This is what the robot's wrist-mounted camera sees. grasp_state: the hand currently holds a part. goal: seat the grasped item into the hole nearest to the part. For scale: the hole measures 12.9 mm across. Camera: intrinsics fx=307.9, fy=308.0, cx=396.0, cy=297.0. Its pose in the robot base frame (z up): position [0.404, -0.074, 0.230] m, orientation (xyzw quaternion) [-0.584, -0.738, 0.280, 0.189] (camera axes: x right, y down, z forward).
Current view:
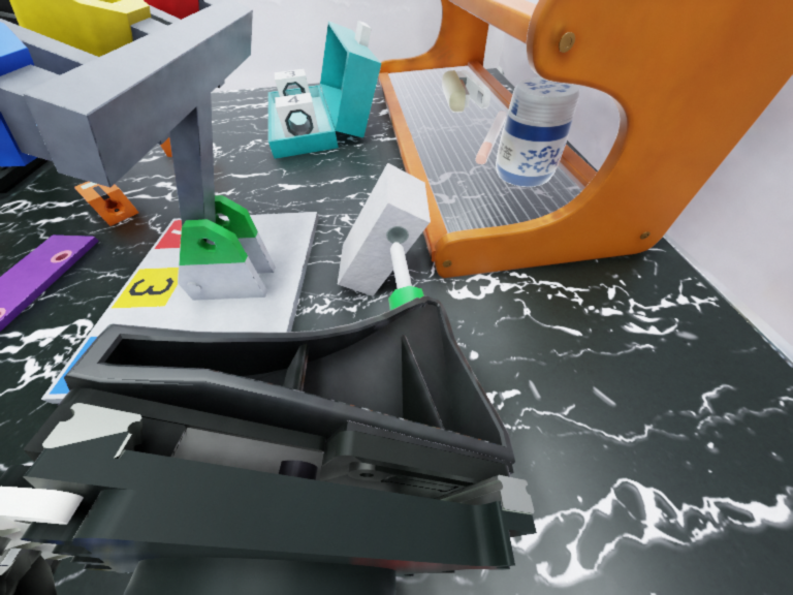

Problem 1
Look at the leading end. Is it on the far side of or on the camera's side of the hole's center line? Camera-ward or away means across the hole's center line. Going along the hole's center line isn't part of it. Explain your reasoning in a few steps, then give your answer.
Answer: Leading end at [395, 244], hole at [397, 235]
Gap along the axis ≈ 14.1 mm
Pushed straight in, it lands at [395, 230]
Its miss has a component of 5.0 px towards the camera
Scale that way ≈ 1.23 px/mm
Offset = 5.0 / 1.23 = 4.1 mm
Final answer: Camera's side
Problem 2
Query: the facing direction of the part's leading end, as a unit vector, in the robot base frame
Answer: [-0.93, -0.38, 0.00]
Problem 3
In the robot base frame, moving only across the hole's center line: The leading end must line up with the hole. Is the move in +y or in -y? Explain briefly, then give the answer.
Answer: Move right ≈ 1.2 mm, along [-0.26, 0.96, -0.03]
Move away from the camera ≈ 4.1 mm, along [0.01, -0.03, -1.00]
y: 1.2 × 0.96 + 4.1 × -0.03 = 1.0 mm
Final answer: +y
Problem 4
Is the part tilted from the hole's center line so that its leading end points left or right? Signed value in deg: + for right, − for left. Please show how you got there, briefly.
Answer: Leading end at [395, 244]
30 mm back along its center line: [403, 280]
If it were straight, that would be at [396, 280]
The difference has a component of 6.4 px right
At about 1.81 px/mm, that's 6.4 / 1.81 = 3.5 mm
Its rear end leans asin(3.5 / 30) = 7° that way, so its leading end points left
Final answer: -7
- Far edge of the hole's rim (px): [397, 242]
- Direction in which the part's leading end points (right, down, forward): [-0.13, -0.76, 0.63]
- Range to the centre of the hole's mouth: 20.6 cm
